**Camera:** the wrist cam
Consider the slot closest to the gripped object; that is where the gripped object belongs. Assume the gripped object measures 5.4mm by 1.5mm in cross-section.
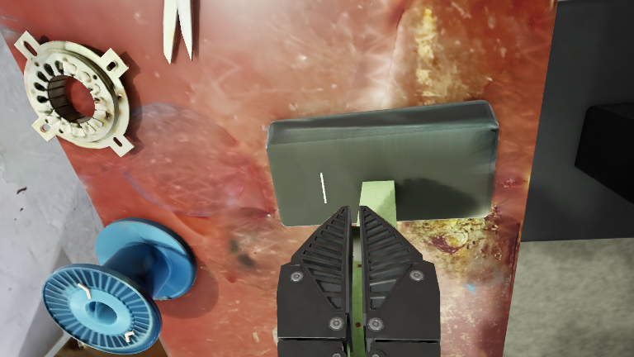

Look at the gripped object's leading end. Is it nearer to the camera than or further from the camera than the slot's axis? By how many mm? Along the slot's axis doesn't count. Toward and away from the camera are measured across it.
0.8 mm further
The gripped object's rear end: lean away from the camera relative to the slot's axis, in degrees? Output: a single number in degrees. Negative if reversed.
-22
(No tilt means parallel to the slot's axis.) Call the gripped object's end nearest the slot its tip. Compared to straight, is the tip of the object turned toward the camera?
No
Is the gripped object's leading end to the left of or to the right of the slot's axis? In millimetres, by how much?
2.5 mm left
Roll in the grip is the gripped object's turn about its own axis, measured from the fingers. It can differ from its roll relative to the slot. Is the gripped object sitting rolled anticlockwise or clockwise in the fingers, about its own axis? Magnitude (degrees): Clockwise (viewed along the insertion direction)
Hard to tell from this view: probably between 14 degrees clockwise and 27 degrees anticlockwise. A closer look or another angle would help.
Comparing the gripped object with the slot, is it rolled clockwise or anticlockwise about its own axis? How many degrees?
Unclear from this view: probably between 9 degrees clockwise and 32 degrees anticlockwise. I'd look again from closer, or from another side.
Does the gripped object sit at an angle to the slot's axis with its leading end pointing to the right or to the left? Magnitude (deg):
1 degree left
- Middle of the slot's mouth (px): (363, 265)
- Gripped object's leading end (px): (358, 259)
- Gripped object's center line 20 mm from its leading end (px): (356, 242)
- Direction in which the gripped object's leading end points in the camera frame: [0.13, 0.68, 0.73]
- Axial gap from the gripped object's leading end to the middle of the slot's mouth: 4.1 mm
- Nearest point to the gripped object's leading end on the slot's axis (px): (362, 260)
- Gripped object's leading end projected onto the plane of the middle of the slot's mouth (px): (359, 265)
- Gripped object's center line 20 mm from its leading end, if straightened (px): (355, 232)
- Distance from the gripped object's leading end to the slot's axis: 2.7 mm
